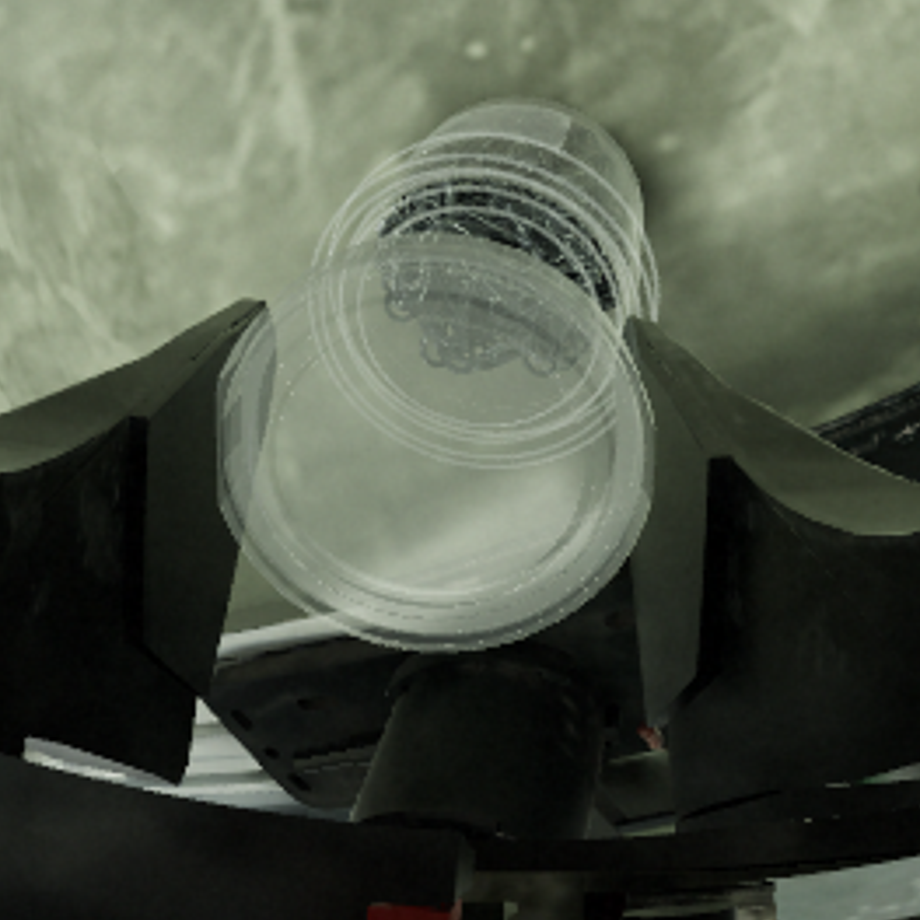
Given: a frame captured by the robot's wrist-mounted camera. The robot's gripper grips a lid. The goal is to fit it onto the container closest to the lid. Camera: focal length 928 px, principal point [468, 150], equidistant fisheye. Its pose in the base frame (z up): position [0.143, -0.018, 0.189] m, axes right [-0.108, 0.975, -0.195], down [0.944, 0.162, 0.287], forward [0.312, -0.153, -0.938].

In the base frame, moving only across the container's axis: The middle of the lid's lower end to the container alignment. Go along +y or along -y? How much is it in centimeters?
-y, 0.01 cm

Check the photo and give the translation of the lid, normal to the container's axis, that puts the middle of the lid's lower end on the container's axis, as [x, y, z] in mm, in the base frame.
[-2.8, -0.1, 0.0]

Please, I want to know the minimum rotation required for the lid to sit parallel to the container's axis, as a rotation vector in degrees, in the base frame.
[8, 12, 0]

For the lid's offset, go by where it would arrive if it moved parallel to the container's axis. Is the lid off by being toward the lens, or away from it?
Away from the lens, 2.7 mm.

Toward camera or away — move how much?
2.7 mm toward the camera.

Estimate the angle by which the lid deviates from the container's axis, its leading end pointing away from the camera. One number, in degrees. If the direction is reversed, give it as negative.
13

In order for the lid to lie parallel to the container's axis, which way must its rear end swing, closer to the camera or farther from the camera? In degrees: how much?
farther, 13 degrees

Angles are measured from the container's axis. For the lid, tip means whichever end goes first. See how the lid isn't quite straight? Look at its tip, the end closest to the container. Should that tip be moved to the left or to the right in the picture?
Right

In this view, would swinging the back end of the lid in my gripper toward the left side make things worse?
No
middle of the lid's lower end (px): [434, 436]
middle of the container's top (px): [475, 325]
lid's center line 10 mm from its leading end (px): [429, 466]
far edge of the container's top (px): [430, 434]
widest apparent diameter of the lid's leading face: 415 px
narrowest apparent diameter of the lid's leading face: 374 px
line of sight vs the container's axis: 30 degrees
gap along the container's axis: 2.89 cm
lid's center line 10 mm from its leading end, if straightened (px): [417, 478]
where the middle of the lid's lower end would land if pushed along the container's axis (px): [474, 339]
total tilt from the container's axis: 14 degrees
